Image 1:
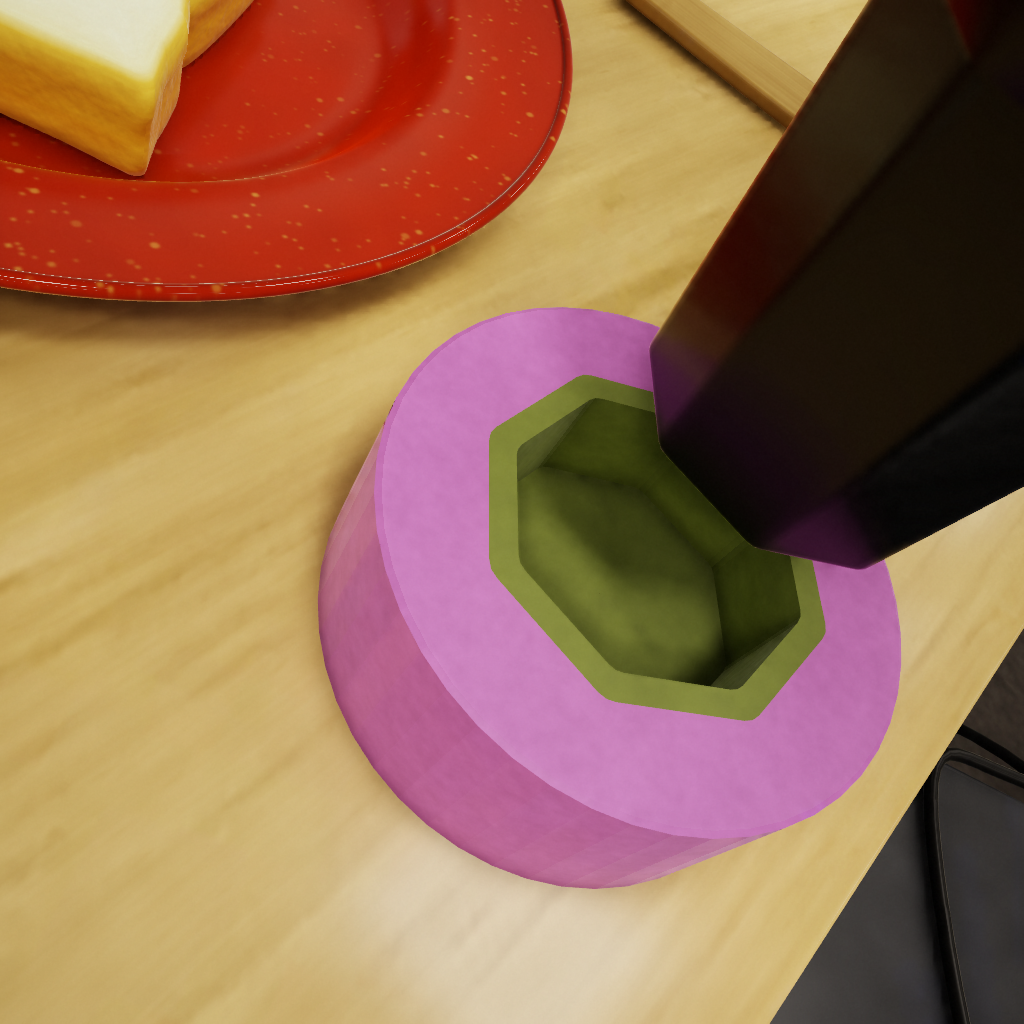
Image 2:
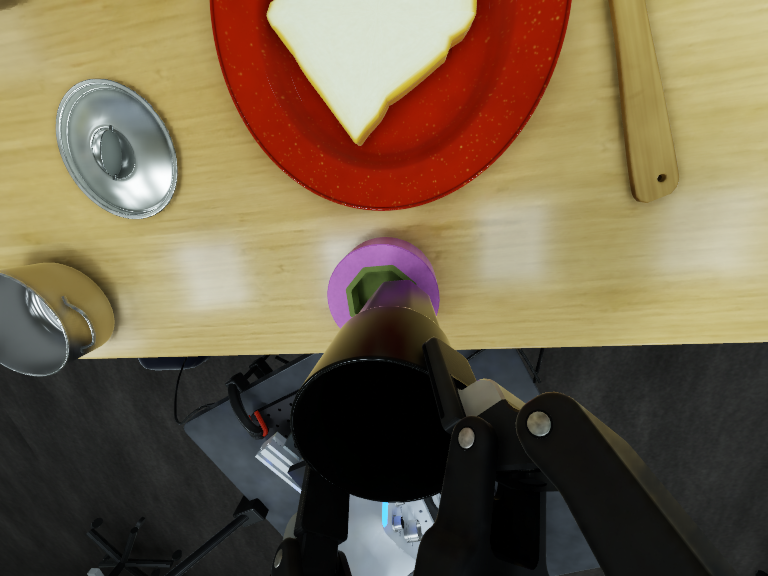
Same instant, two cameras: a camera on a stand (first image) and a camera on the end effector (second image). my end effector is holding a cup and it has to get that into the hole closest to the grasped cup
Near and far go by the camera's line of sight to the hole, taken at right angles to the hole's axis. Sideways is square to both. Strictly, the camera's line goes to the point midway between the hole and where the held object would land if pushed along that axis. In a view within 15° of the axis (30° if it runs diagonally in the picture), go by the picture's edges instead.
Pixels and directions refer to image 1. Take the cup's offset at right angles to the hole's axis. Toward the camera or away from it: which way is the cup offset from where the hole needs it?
Away
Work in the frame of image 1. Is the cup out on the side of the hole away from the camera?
Yes
